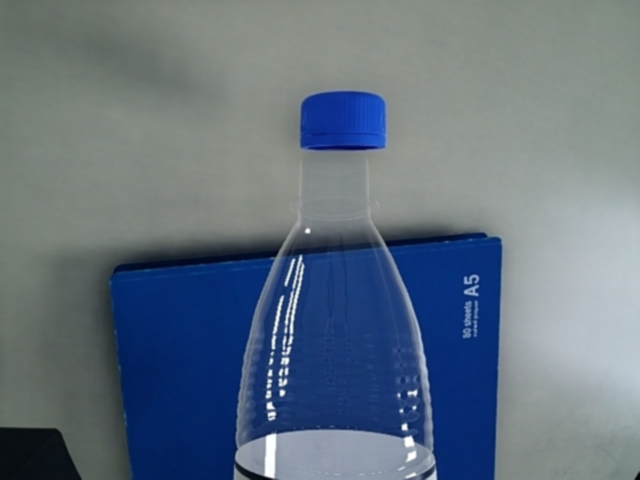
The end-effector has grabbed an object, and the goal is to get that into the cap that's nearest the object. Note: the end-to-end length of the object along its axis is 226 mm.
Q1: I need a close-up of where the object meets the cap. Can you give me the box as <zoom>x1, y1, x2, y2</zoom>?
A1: <zoom>120, 110, 450, 440</zoom>
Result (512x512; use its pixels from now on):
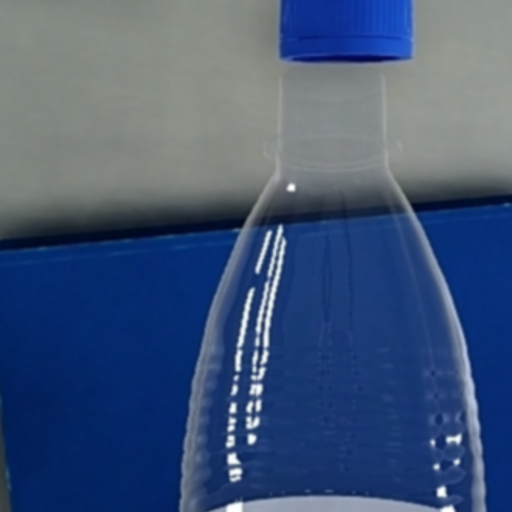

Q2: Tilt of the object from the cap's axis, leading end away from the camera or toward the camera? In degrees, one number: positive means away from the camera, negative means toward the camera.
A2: 21

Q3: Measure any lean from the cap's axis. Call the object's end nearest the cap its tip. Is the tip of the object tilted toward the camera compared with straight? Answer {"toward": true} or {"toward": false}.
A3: {"toward": false}

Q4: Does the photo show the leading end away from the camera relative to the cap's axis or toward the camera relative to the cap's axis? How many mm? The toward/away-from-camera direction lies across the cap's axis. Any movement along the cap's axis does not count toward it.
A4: Unclear from this view: somewhere between 5.0 mm toward and 16.0 mm away. A closer look or another angle would help.

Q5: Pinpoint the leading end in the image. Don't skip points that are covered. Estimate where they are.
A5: (332, 82)

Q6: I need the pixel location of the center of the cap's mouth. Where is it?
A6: (346, 58)

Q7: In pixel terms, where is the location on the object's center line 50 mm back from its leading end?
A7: (332, 294)

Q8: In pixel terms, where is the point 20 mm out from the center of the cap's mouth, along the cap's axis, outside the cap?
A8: (345, 143)

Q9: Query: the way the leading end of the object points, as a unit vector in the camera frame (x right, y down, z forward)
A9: [0.01, -0.98, 0.22]

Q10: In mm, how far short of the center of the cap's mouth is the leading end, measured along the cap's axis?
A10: 5.6 mm

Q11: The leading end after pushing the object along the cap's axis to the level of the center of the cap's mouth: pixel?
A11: (332, 58)
